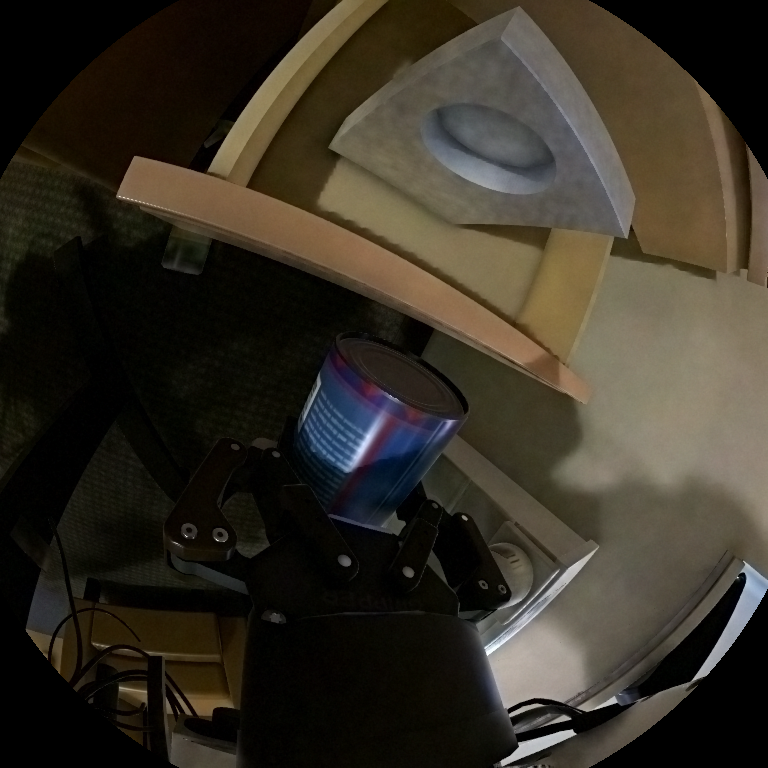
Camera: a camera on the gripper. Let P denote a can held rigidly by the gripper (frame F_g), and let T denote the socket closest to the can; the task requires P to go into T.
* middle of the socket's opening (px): x=487, y=153
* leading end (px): x=406, y=369
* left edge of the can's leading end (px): x=340, y=332
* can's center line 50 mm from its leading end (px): x=361, y=445
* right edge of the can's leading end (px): x=470, y=406
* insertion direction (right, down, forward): [0.39, -0.89, -0.21]
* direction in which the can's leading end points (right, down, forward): [0.47, -0.81, -0.36]
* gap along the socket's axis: 122 mm
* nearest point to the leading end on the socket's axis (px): x=394, y=364
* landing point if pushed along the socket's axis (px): x=497, y=159
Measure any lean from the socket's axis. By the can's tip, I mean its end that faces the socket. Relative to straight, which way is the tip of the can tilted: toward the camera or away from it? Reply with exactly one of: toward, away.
toward
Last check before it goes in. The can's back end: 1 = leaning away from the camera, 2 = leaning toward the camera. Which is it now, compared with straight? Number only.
1
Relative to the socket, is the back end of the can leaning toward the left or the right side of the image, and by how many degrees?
Toward the left side, 6 degrees
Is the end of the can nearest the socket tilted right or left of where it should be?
right
